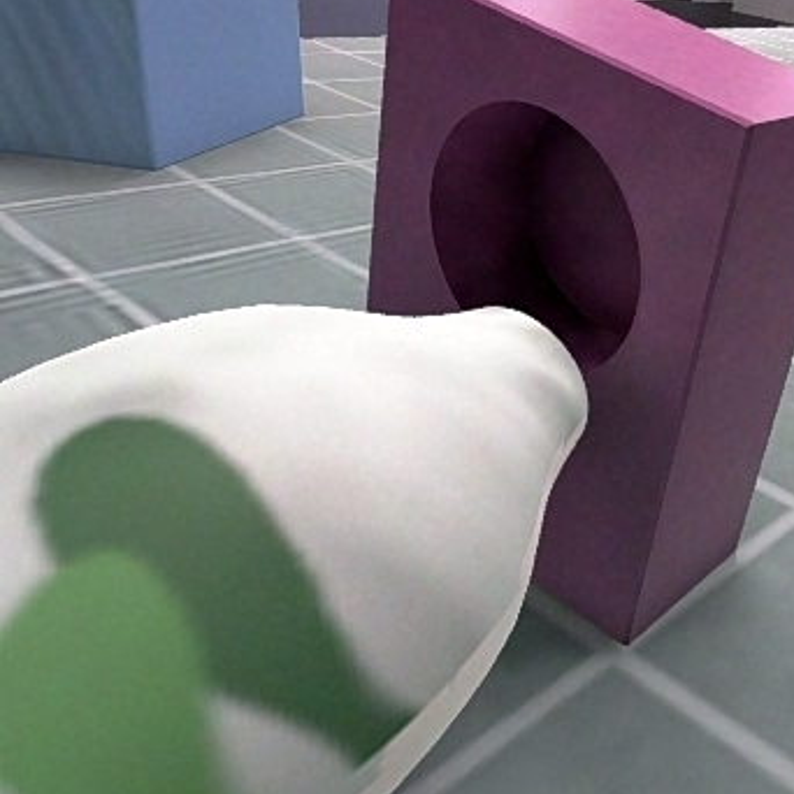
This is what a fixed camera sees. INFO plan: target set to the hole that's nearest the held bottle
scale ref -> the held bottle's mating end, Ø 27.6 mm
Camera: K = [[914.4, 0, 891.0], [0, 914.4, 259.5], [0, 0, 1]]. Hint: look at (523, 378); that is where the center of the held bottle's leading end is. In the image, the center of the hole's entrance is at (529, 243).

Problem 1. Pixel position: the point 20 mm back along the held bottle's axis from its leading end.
(361, 489)
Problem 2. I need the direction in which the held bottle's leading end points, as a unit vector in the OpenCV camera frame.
[0.34, -0.36, 0.87]
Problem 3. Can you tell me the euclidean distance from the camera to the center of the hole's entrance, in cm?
10.9 cm
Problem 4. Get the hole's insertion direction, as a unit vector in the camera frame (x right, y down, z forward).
[0.44, -0.24, 0.87]
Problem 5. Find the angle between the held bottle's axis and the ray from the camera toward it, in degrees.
50.8
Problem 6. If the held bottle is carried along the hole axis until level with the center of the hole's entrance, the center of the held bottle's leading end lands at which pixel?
(577, 354)
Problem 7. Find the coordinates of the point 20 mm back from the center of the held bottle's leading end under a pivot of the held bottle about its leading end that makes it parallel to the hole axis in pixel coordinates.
(339, 462)
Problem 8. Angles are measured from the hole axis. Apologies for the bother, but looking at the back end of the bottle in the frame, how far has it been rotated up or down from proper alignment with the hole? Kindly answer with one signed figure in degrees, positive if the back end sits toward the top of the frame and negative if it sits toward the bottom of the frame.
-8.2°
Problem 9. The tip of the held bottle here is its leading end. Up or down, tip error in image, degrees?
Up 8.2°
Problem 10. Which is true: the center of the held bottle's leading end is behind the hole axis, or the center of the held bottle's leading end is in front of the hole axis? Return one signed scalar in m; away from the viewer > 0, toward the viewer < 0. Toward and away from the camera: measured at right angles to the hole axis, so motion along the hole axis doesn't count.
-0.0006
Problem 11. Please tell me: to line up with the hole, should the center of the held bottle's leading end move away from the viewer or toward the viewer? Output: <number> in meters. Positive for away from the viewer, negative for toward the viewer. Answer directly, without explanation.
0.0006
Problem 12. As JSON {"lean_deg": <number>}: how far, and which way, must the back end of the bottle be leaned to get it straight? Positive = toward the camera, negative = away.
{"lean_deg": -3.0}
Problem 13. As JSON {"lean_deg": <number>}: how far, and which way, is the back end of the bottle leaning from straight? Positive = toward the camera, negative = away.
{"lean_deg": 3.0}
